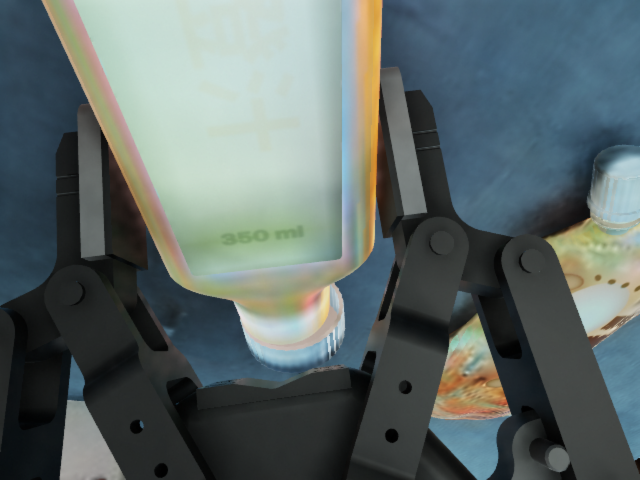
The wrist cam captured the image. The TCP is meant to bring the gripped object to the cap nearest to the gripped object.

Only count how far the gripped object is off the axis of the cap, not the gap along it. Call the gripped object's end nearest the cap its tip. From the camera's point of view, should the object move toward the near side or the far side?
Toward the far side.

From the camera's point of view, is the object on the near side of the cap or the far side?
The near side.

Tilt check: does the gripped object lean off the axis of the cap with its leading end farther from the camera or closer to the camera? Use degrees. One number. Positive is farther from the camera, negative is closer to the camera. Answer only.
4.4

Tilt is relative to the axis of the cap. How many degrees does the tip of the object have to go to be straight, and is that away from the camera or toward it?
4.4°, toward the camera
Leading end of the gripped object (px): [284, 305]
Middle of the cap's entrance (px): [291, 306]
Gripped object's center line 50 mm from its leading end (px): [265, 206]
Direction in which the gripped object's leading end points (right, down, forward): [0.06, 0.68, 0.73]
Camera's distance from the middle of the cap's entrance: 19.0 cm
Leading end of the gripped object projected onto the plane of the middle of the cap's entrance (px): [287, 318]
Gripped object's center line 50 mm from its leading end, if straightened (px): [264, 198]
